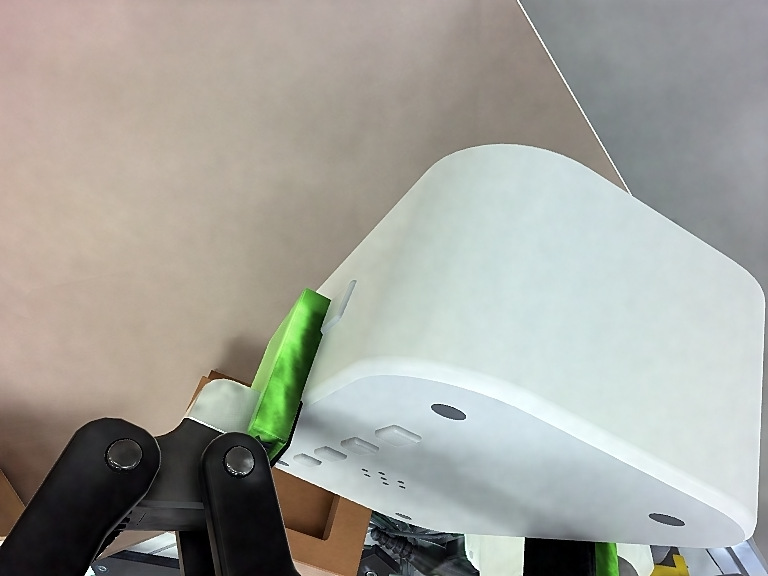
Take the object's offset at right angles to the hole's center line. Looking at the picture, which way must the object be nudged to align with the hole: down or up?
Up

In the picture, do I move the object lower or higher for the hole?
Move it higher in the picture.

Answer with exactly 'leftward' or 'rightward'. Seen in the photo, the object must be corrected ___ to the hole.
leftward

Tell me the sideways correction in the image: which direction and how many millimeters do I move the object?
Left, 8.0 mm

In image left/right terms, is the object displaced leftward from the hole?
No

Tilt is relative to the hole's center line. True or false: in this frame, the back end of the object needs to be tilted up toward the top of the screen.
True

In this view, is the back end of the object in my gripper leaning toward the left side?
No

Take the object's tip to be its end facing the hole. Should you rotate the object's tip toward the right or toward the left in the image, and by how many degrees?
Toward the right, 4°

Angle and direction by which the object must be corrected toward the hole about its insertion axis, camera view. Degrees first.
3° counterclockwise

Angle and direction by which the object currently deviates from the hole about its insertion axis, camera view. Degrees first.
3° clockwise
